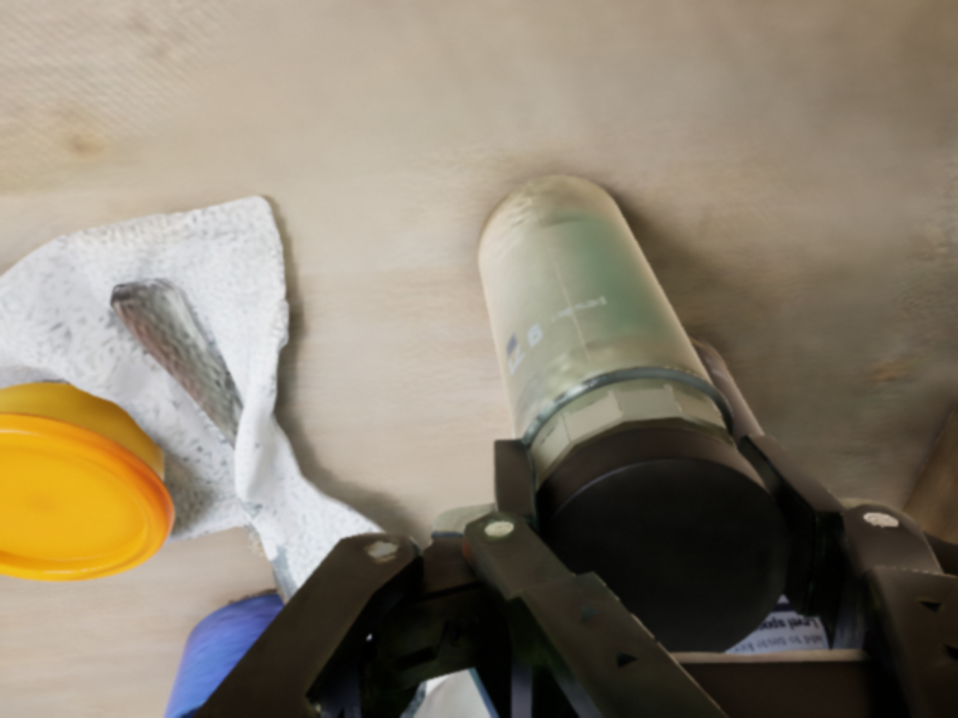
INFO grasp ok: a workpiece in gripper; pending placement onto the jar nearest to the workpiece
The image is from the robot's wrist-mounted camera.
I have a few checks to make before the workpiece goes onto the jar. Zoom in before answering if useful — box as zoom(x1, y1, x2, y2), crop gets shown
zoom(460, 300, 830, 670)
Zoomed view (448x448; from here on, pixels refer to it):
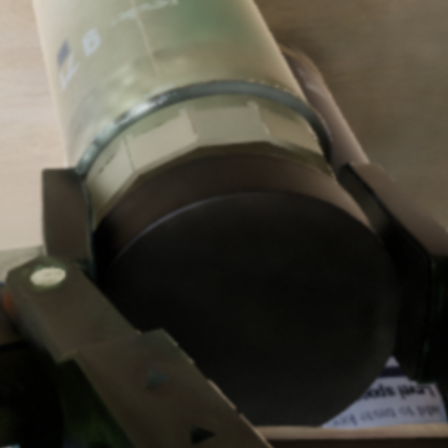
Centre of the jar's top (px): (217, 225)
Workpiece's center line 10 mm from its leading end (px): (240, 322)
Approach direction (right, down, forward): [-0.11, -0.64, 0.76]
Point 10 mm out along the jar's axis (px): (234, 272)
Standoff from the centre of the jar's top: 10.3 mm
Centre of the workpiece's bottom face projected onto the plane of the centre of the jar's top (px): (209, 236)
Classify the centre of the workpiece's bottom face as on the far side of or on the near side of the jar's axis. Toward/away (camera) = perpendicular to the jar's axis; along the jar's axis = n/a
Far side
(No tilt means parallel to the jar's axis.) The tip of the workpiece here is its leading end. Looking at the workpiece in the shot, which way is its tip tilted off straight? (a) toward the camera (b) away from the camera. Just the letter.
b
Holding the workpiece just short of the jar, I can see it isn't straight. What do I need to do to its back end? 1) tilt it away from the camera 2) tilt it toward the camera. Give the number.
1
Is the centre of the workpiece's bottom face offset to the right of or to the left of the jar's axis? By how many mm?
Left, 1.9 mm
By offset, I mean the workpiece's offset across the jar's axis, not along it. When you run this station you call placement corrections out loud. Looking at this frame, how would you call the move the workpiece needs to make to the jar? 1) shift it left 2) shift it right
2
